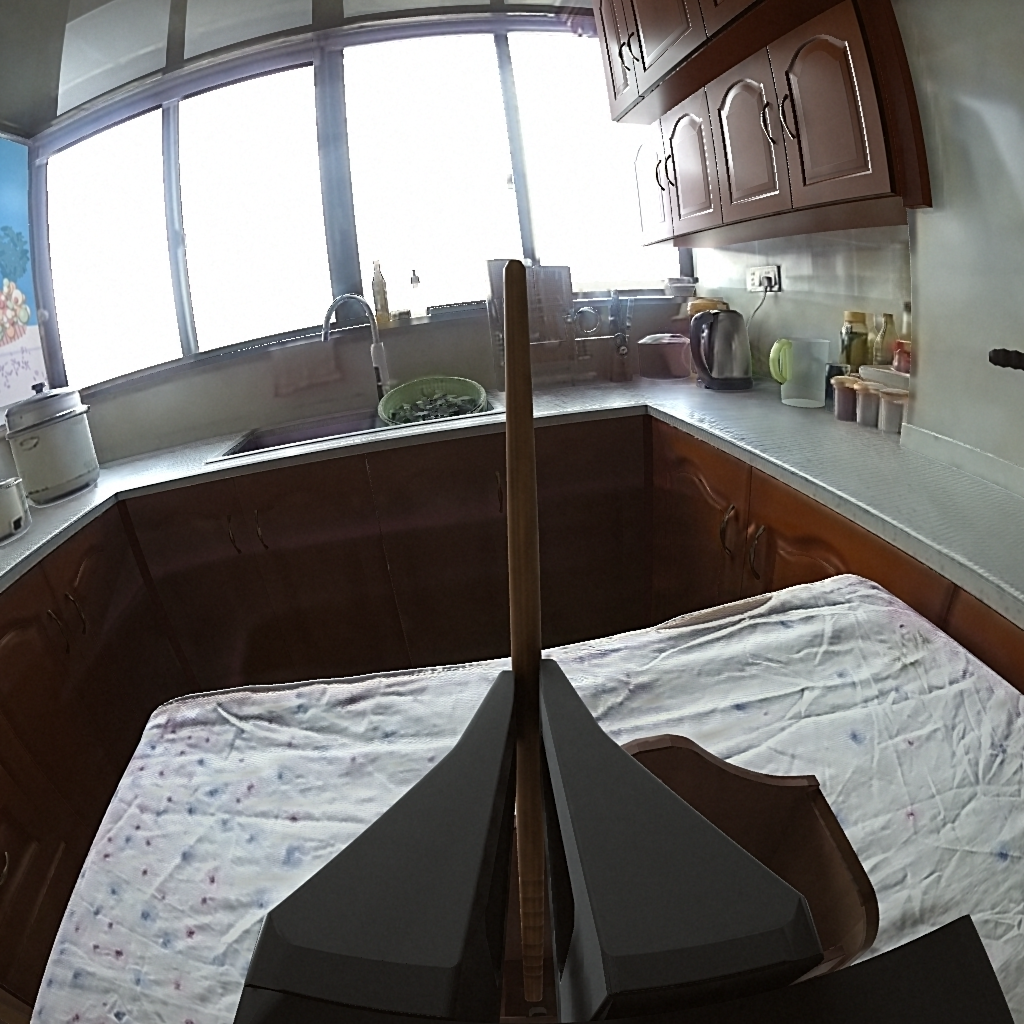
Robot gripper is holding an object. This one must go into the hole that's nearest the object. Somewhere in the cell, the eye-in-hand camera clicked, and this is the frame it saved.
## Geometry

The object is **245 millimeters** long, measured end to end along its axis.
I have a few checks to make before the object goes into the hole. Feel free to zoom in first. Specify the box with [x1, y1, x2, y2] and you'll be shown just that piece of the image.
[500, 924, 600, 1024]
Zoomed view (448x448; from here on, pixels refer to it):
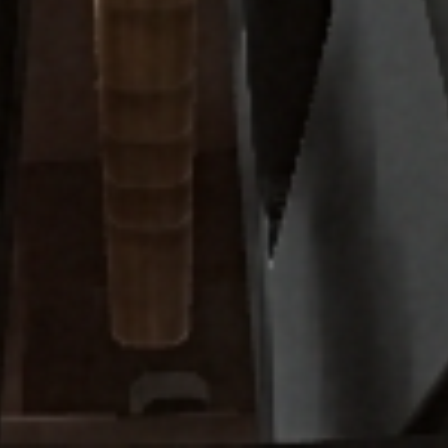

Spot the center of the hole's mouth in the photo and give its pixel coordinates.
(169, 405)

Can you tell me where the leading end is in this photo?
(150, 317)

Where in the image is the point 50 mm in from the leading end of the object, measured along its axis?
(145, 90)

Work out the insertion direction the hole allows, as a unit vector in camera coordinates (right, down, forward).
[0.10, 0.92, 0.38]

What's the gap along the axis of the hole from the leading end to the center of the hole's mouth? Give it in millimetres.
Can't tell exactly when looking along the axis: probably 30 to 59 mm. A side view would settle it.

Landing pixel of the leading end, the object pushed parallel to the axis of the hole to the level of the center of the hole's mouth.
(174, 391)

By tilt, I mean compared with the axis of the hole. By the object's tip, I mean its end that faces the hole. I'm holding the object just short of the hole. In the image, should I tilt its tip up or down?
Up

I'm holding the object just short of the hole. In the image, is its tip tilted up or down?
Down

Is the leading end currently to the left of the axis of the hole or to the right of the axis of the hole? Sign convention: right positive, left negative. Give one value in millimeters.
0.5

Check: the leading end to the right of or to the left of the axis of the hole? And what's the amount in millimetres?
right, 0.5 mm

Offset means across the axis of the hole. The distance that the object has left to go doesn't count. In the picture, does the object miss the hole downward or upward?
It misses upward in the picture.

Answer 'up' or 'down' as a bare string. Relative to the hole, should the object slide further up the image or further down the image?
down

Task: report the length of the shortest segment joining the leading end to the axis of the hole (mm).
1.7 mm
